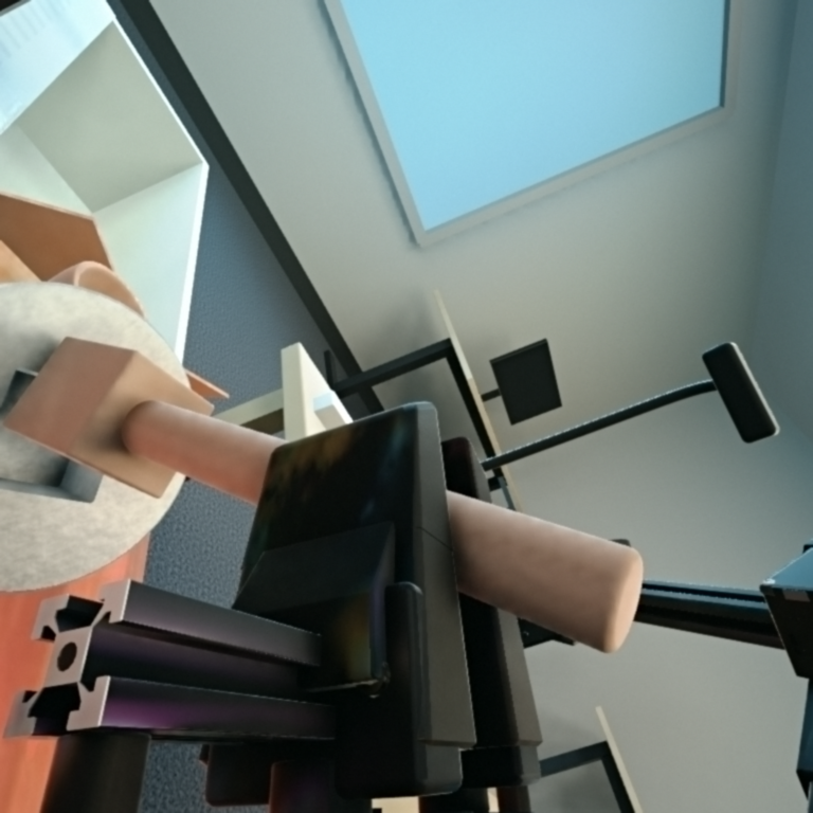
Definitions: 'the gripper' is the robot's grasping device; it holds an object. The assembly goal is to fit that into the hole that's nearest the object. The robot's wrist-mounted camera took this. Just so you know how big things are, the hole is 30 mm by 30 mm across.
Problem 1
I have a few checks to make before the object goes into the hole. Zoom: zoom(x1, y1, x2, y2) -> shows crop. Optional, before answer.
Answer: zoom(0, 230, 370, 600)
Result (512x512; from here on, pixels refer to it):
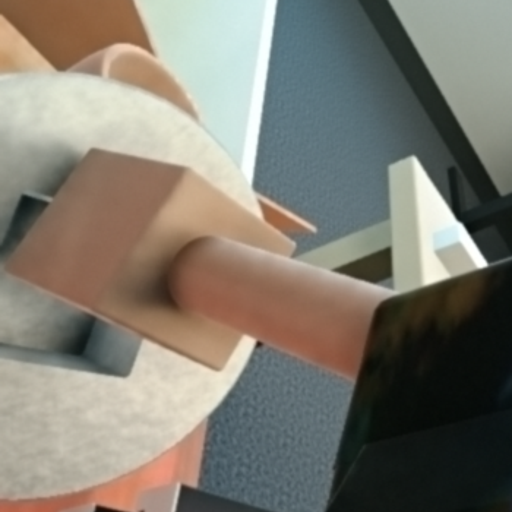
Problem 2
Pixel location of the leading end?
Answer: (109, 241)
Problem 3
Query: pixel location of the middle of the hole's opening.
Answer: (79, 289)
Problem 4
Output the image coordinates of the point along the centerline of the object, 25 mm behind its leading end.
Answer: (181, 265)
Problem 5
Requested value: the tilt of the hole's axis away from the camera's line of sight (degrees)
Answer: 23
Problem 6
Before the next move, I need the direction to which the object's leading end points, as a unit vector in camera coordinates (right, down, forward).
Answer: [-0.81, -0.17, 0.56]
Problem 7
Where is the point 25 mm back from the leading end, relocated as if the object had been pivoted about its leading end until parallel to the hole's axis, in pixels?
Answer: (173, 258)
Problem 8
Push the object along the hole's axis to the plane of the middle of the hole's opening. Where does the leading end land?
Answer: (101, 239)
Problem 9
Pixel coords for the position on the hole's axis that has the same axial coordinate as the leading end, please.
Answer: (87, 292)
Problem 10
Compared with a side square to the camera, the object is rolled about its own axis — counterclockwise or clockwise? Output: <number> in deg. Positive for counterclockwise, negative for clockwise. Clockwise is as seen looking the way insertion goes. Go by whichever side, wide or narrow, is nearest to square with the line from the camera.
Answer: -11
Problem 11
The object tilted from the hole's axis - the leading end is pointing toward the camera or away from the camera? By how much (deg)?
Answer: 4 degrees toward
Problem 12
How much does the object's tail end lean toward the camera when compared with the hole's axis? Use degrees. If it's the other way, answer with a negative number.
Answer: -4
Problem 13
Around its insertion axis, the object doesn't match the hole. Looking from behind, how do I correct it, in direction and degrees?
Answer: Counter-clockwise by 13°
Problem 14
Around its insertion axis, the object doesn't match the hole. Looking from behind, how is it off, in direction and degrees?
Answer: Clockwise by 13°
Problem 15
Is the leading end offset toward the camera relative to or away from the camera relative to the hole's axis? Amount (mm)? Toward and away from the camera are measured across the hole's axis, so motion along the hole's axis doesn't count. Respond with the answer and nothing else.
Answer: 0.1 mm away
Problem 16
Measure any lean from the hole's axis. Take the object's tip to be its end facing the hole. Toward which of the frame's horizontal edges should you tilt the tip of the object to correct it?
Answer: Toward the bottom edge
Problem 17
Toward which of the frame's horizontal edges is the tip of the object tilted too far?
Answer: Toward the top edge
